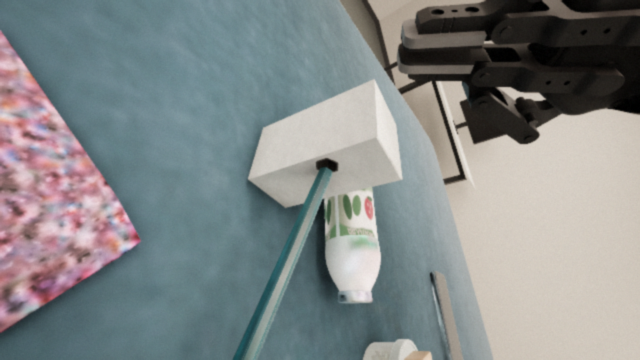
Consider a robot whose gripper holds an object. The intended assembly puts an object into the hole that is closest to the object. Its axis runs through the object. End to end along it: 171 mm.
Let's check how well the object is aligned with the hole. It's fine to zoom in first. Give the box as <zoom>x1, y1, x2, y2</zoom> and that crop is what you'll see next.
<zoom>270, 150, 370, 250</zoom>
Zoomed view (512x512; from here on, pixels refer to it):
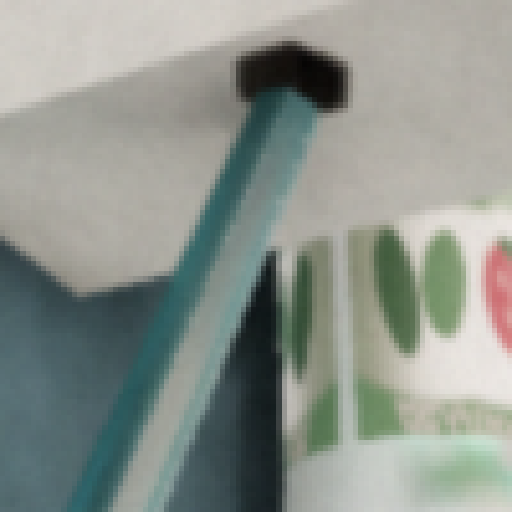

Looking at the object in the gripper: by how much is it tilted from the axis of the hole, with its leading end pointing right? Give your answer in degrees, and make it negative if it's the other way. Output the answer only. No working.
14

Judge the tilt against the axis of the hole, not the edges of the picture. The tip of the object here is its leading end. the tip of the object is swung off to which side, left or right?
right

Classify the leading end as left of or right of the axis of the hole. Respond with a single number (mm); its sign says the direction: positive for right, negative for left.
0

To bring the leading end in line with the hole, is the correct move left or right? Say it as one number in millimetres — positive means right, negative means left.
0

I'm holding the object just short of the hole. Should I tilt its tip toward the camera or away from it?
Toward the camera.

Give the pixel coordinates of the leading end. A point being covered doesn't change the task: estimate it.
(288, 109)

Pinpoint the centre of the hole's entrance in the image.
(292, 82)

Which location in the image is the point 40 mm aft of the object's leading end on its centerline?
(143, 446)

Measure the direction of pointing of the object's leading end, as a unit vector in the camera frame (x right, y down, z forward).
[0.31, -0.71, 0.63]

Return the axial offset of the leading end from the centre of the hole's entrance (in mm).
2 mm

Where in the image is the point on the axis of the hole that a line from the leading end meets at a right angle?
(291, 95)

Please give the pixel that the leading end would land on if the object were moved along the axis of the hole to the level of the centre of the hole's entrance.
(289, 97)
